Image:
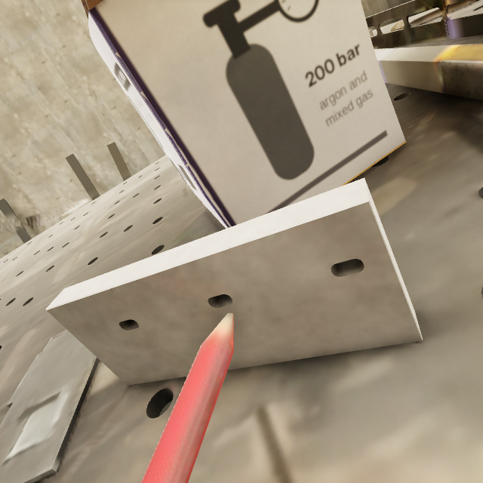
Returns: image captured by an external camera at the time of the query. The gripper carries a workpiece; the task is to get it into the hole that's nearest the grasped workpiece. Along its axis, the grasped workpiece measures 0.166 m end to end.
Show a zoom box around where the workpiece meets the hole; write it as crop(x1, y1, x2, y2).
crop(140, 250, 310, 420)
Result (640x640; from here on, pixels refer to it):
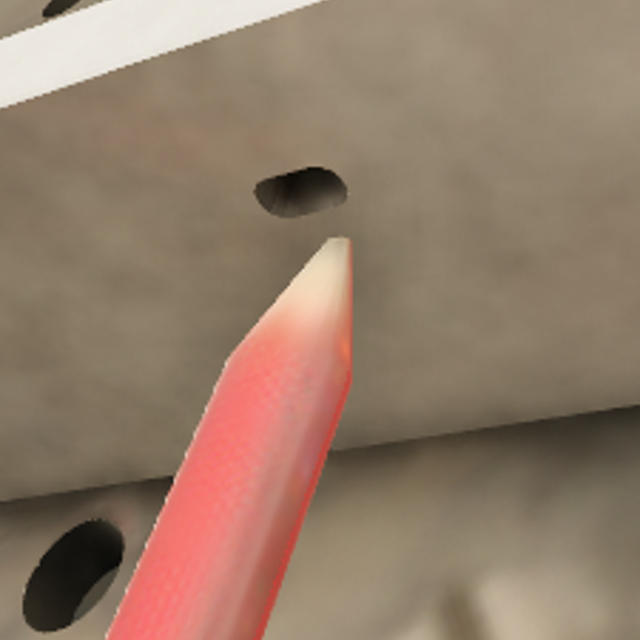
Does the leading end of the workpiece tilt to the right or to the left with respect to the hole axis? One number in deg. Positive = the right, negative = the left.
4
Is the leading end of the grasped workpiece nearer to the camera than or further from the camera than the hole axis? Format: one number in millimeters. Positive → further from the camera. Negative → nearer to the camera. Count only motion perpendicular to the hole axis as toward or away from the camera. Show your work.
Leading end at (339, 242), hole at (300, 193)
Gap along the axis ≈ 8.4 mm
Pushed straight in, it lands at (358, 182)
Its miss has a component of 28.3 px nearer to the camera
Scale that way ≈ 6.49 px/mm
Offset = 28.3 / 6.49 = 4.4 mm
So: -4.4
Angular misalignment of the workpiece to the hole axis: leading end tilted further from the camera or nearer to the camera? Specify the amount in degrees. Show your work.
Leading end at (339, 242)
30 mm back along its center line: (225, 531)
If it were straight, that would be at (253, 519)
The difference has a component of 23.5 px further from the camera
At about 6.37 px/mm, that's 23.5 / 6.37 = 3.7 mm
Its back end leans asin(3.7 / 30) = 7° that way, so its leading end points nearer to the camera
So: Nearer, 7°
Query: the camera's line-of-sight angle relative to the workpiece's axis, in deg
57°
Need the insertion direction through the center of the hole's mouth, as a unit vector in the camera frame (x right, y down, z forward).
[0.20, -0.57, 0.79]
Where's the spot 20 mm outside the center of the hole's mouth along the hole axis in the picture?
(246, 344)
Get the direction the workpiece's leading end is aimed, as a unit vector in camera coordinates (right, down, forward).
[0.29, -0.64, 0.71]
